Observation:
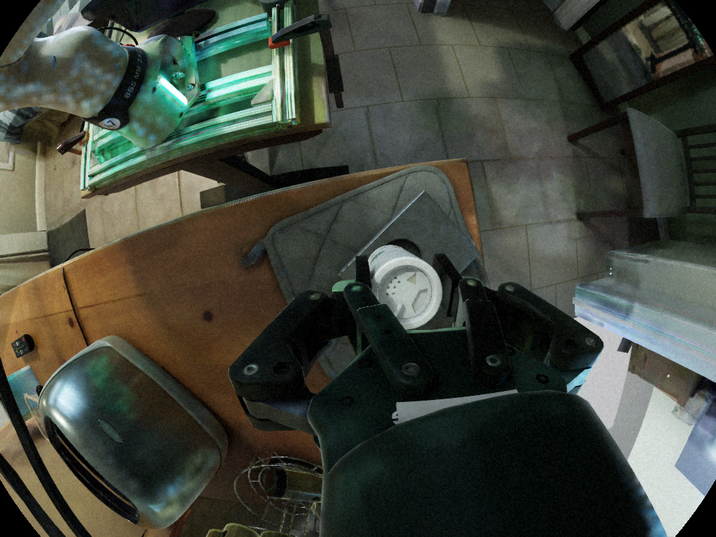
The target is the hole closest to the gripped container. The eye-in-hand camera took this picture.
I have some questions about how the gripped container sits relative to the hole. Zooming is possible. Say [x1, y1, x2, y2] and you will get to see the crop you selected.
[320, 200, 450, 330]
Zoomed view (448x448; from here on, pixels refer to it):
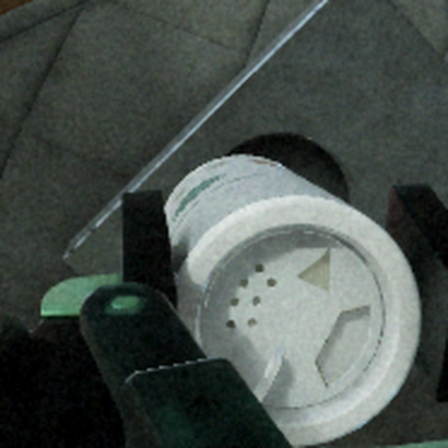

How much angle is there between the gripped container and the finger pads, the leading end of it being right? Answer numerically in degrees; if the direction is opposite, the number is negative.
1

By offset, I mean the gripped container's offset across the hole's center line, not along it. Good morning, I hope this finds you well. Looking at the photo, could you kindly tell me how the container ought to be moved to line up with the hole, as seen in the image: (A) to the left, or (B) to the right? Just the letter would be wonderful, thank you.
B

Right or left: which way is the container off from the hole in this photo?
It's off to the left.

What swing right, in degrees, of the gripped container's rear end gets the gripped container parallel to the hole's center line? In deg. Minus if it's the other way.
0

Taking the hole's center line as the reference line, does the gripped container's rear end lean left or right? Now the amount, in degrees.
0°

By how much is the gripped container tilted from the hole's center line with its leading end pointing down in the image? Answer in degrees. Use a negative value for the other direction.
-1

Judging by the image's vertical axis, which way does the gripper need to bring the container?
Up

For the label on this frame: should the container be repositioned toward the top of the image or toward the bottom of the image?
Top
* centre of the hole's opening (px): x=280, y=214
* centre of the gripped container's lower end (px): x=241, y=238
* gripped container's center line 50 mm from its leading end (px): x=266, y=281
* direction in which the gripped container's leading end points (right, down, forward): [0.01, -0.17, 0.99]
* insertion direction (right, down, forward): [0.01, -0.15, 0.99]
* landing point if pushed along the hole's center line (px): x=230, y=221
